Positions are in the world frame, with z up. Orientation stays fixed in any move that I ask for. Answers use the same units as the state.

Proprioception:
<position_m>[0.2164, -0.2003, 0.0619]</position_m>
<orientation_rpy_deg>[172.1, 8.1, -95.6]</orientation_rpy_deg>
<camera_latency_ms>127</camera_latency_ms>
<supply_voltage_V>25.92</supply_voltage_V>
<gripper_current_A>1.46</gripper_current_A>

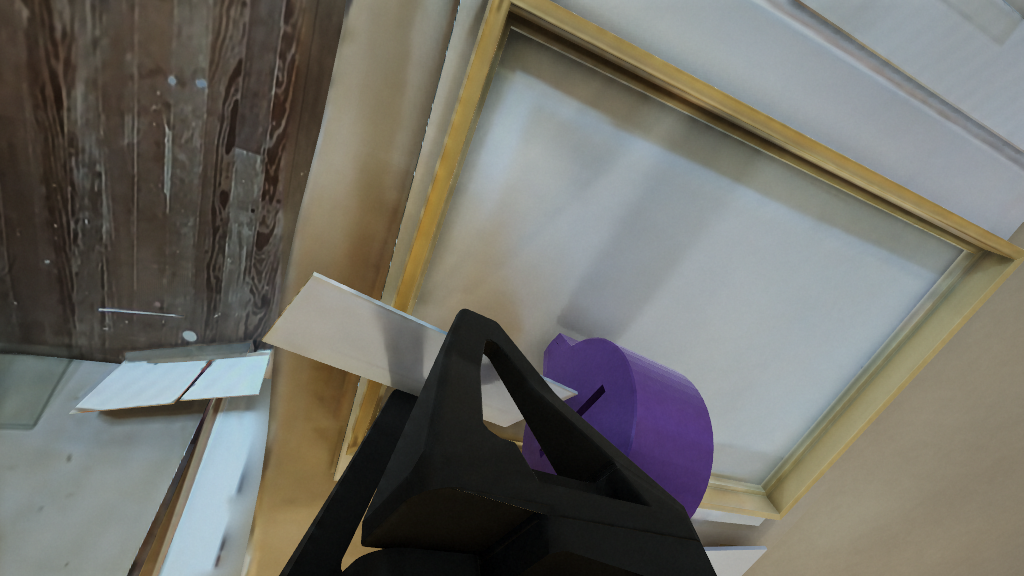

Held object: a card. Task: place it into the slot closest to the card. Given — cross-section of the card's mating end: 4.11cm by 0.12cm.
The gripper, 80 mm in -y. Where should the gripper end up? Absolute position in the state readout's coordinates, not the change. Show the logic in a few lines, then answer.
Now at [0.2164, -0.2003, 0.0619]
Move by [0.0000, -0.0800, 0.0000]
x: 0.2164 + 0.0000 = 0.2164
y: -0.2003 - 0.0800 = -0.2803
z: 0.0619 + 0.0000 = 0.0619
Answer: [0.2164, -0.2803, 0.0619]
